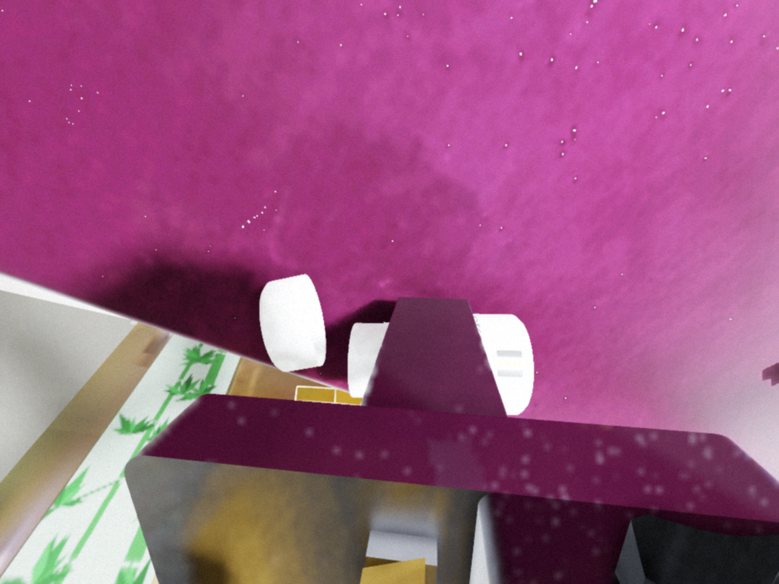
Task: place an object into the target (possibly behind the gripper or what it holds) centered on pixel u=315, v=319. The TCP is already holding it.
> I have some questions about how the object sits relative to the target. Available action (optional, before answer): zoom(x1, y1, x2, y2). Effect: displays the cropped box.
zoom(270, 190, 560, 480)
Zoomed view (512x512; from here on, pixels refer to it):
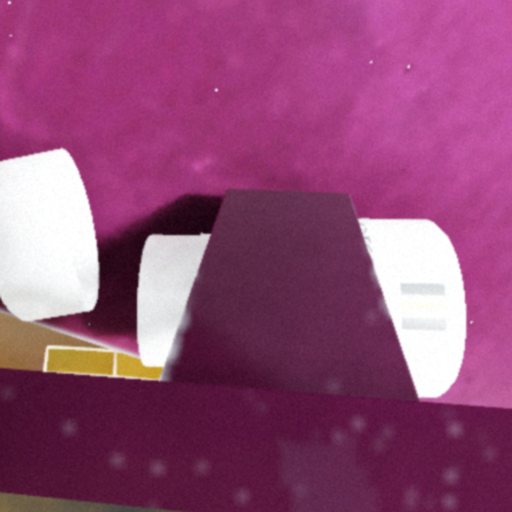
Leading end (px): [147, 299]
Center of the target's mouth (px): [80, 228]
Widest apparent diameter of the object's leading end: 131 px
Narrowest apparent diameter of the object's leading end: 20 px
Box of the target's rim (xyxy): [60, 160, 97, 297]
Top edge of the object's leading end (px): [149, 234]
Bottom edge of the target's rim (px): [92, 297]
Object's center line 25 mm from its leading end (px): [271, 302]
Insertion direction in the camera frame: [-0.98, 0.19, -0.03]
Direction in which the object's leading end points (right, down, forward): [-1.00, -0.01, 0.05]
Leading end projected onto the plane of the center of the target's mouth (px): [102, 308]
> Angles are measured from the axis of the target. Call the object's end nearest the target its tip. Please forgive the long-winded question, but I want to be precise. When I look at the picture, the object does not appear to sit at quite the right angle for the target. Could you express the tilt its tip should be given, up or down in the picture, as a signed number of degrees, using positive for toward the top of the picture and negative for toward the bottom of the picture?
-12°
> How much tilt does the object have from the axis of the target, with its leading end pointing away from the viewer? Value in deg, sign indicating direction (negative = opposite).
4
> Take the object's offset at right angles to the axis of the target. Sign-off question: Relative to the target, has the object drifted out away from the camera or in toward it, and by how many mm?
Out away from the camera, 8 mm
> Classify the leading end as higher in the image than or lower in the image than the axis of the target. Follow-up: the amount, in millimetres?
16 mm lower
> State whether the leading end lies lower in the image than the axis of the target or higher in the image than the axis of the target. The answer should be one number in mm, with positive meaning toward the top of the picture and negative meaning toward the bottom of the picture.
-16
